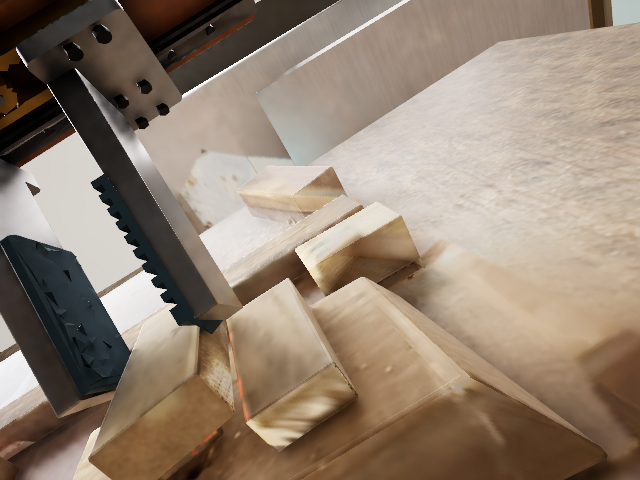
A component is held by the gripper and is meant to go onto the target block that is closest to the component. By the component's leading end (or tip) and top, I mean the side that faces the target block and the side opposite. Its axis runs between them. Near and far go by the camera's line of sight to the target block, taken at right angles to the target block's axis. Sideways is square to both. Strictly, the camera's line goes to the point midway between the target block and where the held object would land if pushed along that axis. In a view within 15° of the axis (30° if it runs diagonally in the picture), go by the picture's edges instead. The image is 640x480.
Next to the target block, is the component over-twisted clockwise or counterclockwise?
counterclockwise

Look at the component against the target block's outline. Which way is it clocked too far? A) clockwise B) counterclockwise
B

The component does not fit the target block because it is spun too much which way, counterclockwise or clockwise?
counterclockwise

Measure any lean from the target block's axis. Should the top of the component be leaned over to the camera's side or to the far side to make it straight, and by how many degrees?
To the camera's side, 9 degrees.

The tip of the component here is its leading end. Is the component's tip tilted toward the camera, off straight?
Yes.

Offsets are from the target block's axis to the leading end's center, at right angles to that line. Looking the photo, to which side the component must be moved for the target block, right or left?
Right

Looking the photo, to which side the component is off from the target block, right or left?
Left

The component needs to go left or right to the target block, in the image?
Right
